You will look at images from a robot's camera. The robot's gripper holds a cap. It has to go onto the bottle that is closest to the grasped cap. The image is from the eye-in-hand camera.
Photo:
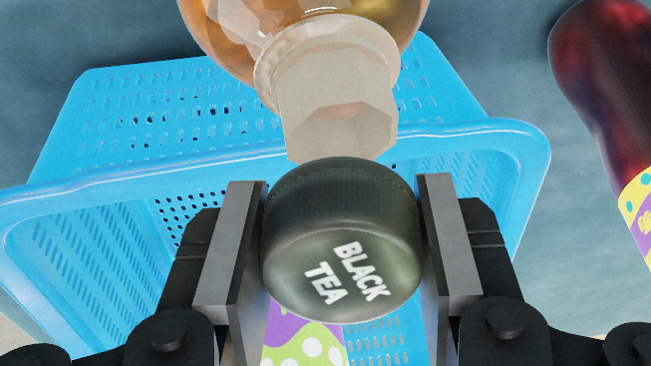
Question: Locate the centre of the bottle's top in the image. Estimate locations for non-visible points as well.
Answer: x=342, y=137

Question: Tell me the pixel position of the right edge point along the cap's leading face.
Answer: x=417, y=204

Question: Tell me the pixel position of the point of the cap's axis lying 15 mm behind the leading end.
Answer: x=342, y=273

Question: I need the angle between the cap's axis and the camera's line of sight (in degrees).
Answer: 45°

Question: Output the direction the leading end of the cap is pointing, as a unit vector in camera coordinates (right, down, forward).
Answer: [-0.03, -0.67, 0.75]

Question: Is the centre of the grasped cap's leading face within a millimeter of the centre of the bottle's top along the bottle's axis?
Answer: No

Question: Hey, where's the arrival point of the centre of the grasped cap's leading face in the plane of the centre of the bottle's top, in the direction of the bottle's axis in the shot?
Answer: x=328, y=154

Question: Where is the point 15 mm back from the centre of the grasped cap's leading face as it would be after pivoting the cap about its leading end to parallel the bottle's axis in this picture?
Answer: x=355, y=282

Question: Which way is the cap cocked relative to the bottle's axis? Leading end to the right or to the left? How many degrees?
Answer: Right, 7°

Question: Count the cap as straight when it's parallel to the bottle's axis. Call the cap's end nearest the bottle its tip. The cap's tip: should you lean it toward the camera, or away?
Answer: toward

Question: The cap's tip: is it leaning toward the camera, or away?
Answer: away

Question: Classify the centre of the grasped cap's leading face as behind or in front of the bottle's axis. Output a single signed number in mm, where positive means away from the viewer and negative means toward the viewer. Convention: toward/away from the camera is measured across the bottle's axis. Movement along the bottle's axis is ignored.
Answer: 4.6

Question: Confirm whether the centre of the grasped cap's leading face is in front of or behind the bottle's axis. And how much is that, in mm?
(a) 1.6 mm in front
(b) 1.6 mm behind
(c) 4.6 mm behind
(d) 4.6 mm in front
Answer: c

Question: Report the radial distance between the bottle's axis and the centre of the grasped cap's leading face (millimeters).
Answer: 5.8 mm
